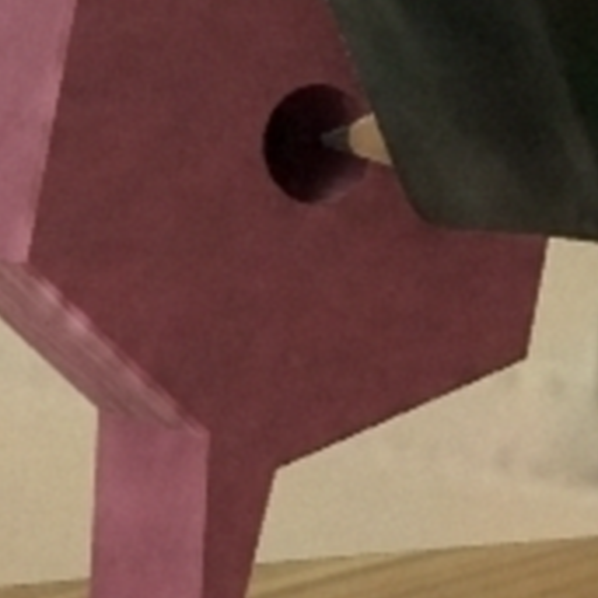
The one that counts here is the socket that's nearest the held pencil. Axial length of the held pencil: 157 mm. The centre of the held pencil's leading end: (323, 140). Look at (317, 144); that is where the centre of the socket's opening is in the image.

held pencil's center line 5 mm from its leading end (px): (358, 138)
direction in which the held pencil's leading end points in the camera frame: [-0.43, 0.03, 0.90]
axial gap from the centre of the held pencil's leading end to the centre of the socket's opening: 1.4 mm
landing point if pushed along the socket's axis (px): (313, 139)
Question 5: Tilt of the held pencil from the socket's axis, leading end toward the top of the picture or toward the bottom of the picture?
down
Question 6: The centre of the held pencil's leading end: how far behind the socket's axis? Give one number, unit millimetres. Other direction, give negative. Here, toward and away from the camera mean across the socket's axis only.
-0.4
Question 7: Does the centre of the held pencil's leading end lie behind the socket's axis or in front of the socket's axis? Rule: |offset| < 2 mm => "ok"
ok
